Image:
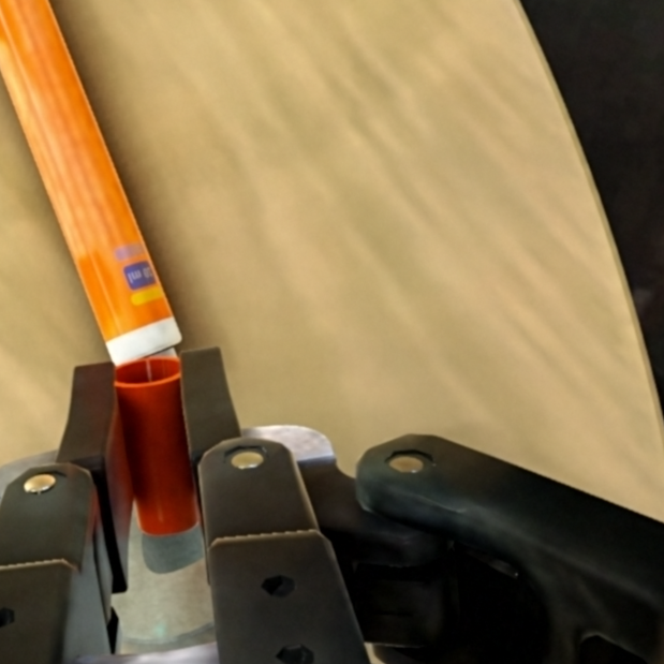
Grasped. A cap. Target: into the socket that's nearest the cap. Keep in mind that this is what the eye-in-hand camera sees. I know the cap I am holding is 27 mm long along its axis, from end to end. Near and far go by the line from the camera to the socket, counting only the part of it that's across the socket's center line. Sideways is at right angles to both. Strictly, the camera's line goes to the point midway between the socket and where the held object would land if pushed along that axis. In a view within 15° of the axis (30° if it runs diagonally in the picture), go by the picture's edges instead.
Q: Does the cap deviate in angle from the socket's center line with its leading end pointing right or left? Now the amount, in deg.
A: left, 25°
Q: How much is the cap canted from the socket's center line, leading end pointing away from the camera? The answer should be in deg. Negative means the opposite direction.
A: -11
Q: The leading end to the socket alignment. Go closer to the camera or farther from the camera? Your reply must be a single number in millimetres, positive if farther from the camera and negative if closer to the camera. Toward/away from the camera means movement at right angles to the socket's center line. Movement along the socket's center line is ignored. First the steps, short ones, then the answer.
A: Leading end at x=169, y=521, socket at x=180, y=534
Gap along the axis ≈ 5.3 mm
Pushed straight in, it lands at x=183, y=540
Its miss has a component of 6.8 px closer to the camera
Scale that way ≈ 3.96 px/mm
Offset = 6.8 / 3.96 = 1.7 mm
Answer: 1.7
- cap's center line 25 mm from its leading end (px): x=149, y=384
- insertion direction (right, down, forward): [0.48, 0.76, 0.44]
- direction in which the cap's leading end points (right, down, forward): [0.15, 0.97, 0.20]
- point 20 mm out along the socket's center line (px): x=126, y=458
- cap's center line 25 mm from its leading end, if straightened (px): x=98, y=422
